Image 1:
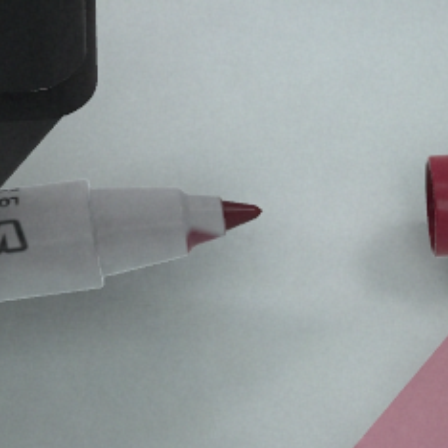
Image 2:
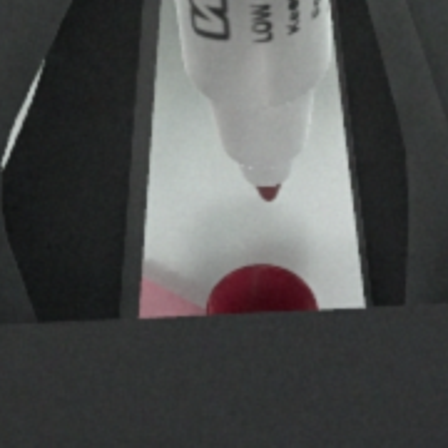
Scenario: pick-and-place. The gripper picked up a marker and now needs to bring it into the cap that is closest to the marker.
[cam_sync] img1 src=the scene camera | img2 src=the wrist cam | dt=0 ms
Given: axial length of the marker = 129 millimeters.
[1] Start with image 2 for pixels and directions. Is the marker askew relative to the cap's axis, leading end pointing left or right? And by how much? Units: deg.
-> Right, 6 degrees
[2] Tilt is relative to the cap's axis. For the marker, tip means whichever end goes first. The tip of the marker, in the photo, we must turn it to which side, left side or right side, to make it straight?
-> left
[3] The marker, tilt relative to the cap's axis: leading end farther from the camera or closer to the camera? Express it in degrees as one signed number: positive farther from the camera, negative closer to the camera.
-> 1
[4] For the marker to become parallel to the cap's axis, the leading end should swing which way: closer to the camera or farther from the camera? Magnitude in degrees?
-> Closer, 1 degree
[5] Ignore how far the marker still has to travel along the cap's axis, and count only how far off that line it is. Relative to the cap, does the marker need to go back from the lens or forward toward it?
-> Back from the lens, 2.0 mm.
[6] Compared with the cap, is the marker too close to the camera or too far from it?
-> Too close
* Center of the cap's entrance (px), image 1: (430, 206)
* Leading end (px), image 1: (263, 210)
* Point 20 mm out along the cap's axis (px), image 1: (299, 215)
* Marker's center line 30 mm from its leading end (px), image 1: (62, 236)
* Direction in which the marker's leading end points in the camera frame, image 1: [0.98, -0.14, 0.14]
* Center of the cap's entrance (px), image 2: (262, 311)
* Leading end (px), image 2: (269, 200)
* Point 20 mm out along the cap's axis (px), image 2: (270, 216)
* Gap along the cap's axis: 25.5 mm
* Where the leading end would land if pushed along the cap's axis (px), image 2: (260, 324)
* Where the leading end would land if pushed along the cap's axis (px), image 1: (431, 200)
